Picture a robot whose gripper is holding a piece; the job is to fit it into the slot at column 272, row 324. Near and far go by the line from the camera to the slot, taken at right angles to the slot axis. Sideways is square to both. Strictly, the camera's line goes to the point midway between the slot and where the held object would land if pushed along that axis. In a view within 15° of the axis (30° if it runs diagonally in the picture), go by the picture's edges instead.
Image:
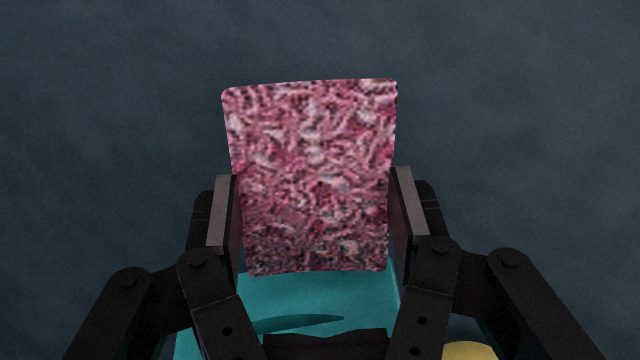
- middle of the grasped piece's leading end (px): [317, 272]
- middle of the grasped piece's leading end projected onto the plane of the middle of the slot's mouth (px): [325, 293]
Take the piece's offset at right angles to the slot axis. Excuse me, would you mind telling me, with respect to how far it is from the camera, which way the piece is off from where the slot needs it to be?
Too far from the camera
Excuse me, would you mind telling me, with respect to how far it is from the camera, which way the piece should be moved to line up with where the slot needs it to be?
Nearer the camera
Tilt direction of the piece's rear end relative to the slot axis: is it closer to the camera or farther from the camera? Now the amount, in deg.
1° farther
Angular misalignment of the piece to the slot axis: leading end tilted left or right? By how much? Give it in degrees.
13° left
